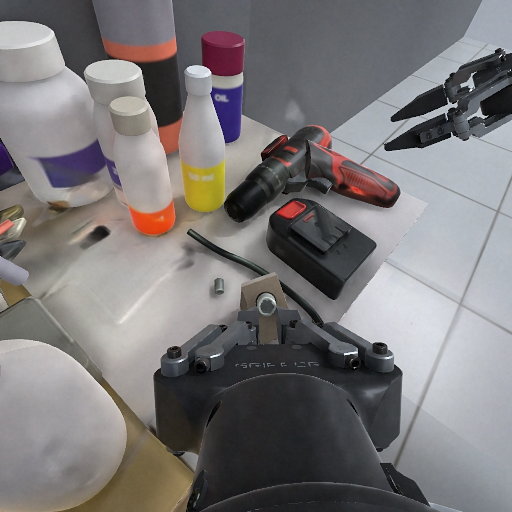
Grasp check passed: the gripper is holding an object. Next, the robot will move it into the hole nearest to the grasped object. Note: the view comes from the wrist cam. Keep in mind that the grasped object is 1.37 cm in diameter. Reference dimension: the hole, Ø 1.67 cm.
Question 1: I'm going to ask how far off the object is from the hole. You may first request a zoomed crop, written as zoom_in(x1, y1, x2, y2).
zoom_in(220, 250, 320, 350)
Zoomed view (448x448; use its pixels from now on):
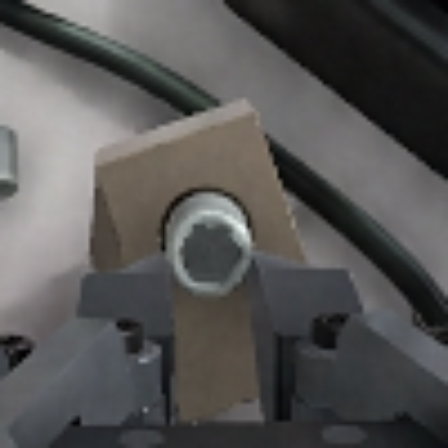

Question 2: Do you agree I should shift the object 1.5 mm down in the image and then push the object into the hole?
Yes. It's already straight, so go ahead.

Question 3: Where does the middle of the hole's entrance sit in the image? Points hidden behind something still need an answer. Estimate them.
(206, 233)

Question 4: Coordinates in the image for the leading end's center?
(206, 232)

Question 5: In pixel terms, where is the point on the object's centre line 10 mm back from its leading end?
(208, 245)

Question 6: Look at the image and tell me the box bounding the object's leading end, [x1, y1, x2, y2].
[166, 192, 246, 272]

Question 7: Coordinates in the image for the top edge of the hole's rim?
(206, 186)

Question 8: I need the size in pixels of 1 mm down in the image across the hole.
5.6

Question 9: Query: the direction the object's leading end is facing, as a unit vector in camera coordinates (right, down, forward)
[0.01, -0.06, 1.00]

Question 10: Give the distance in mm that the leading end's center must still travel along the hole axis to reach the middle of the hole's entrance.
Hard to tell when looking along the axis: probably 2 to 28 mm. A look from the side would settle it.

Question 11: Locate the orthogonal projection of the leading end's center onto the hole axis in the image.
(208, 241)

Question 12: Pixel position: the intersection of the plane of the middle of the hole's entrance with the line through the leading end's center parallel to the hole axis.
(204, 224)
